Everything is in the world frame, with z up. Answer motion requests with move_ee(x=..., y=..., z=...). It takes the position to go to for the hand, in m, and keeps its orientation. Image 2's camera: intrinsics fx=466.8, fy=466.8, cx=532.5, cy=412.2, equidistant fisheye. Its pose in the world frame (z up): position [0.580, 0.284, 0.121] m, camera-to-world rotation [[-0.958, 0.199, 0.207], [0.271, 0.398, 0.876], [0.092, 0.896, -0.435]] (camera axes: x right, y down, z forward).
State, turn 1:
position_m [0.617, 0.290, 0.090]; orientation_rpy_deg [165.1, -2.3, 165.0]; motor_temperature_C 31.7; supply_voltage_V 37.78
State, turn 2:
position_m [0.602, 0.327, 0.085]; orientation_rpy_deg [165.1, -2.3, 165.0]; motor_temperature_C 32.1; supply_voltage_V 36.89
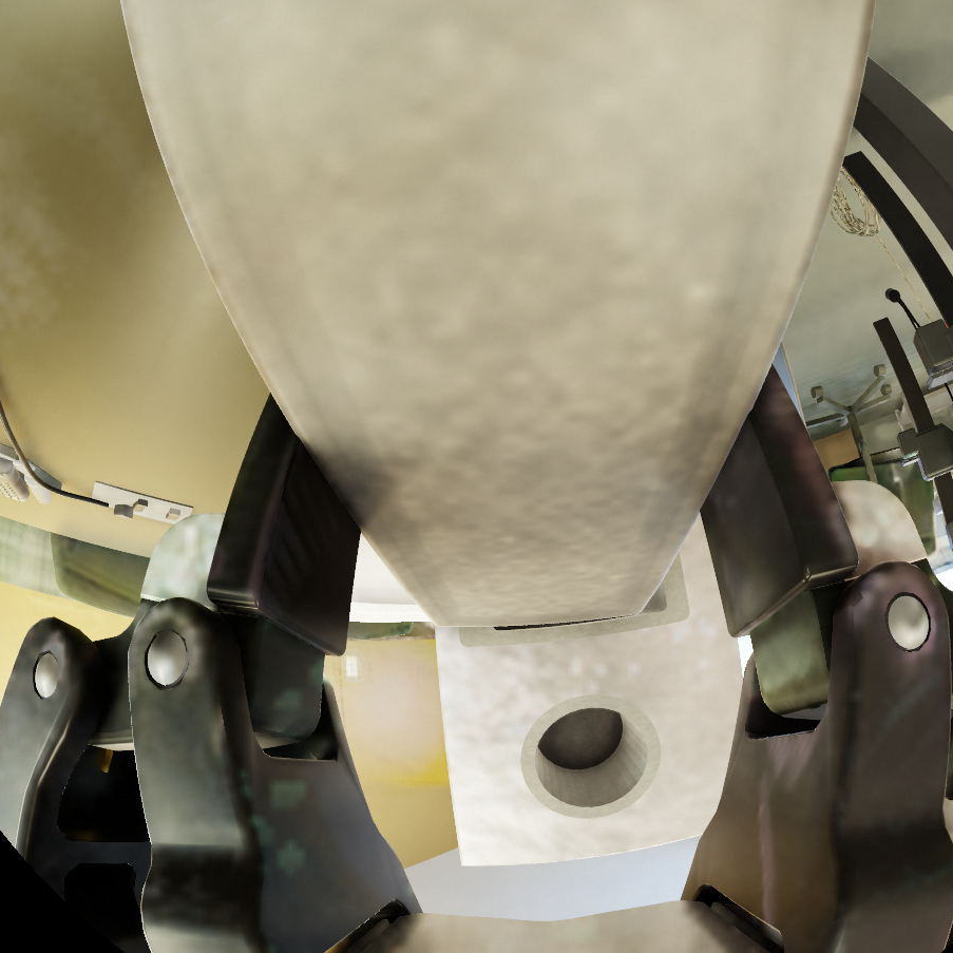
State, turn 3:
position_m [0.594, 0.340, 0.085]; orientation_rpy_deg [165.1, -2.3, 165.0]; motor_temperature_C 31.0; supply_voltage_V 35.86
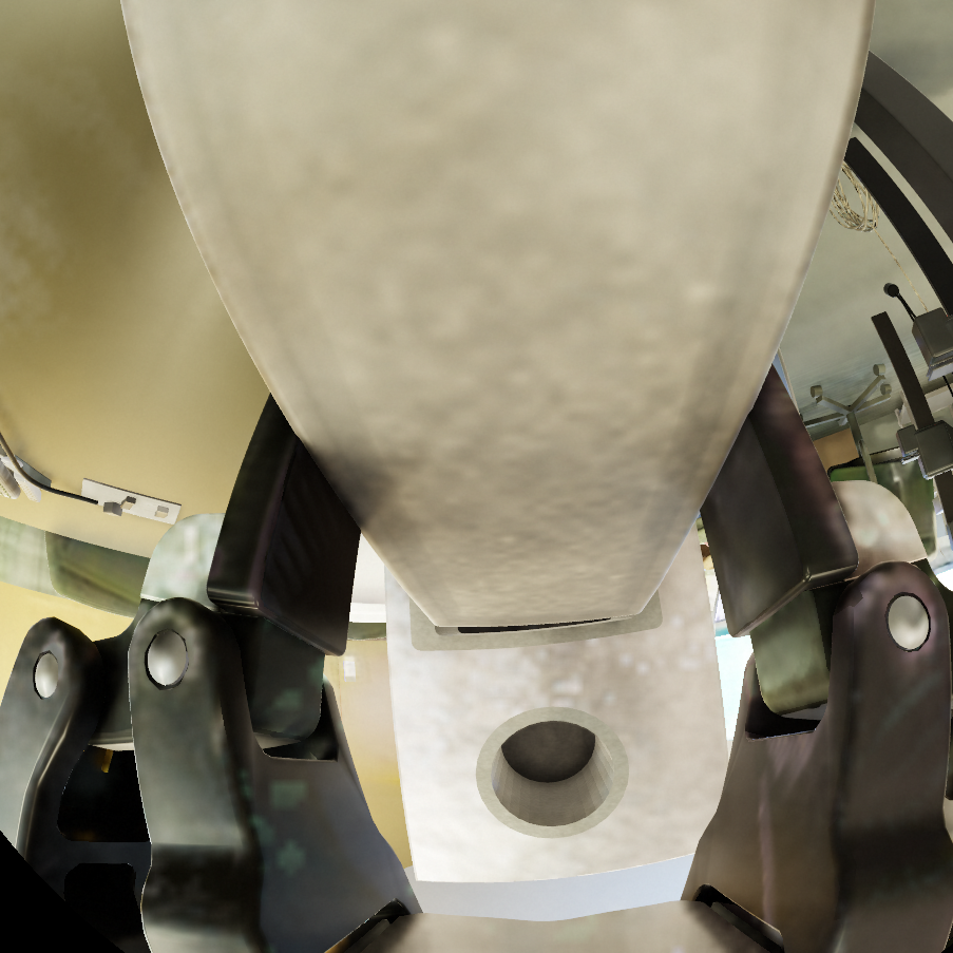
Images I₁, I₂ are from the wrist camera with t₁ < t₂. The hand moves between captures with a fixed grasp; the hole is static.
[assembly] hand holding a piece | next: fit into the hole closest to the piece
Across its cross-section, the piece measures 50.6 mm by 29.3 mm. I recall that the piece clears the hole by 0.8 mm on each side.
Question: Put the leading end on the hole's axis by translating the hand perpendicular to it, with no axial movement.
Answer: move_ee(x=0.595, y=0.340, z=0.085)

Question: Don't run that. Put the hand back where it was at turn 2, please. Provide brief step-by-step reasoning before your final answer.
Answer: Now at [0.594, 0.340, 0.085]
Move by [0.008, -0.013, 0.000]
x: 0.594 + 0.008 = 0.602
y: 0.340 - 0.013 = 0.327
z: 0.085 + 0.000 = 0.085
Answer: move_ee(x=0.602, y=0.327, z=0.085)
